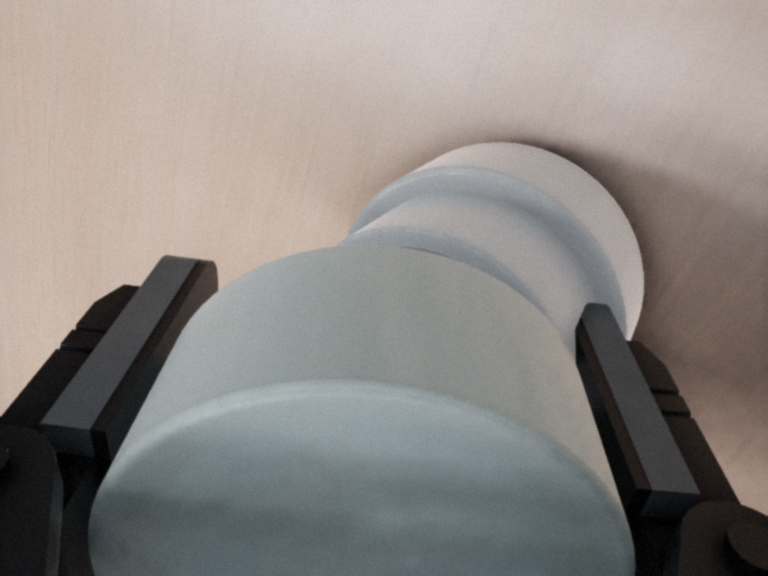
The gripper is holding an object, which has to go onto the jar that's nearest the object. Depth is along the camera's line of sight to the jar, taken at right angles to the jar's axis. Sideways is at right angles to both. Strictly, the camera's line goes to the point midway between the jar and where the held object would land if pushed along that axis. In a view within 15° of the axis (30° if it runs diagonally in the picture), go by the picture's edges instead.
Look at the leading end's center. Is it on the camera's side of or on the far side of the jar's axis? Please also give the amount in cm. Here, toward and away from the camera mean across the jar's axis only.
0.0 cm
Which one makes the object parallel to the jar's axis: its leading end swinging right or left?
Right
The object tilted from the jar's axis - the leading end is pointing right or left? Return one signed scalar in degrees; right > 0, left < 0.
-25
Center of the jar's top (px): (419, 369)
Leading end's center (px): (372, 426)
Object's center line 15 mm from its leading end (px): (363, 525)
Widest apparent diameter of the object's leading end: 420 px
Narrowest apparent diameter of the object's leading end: 309 px
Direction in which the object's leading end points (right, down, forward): [0.05, -0.53, 0.84]
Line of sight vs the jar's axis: 40°
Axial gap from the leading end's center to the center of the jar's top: 1.5 cm
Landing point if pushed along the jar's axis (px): (420, 371)
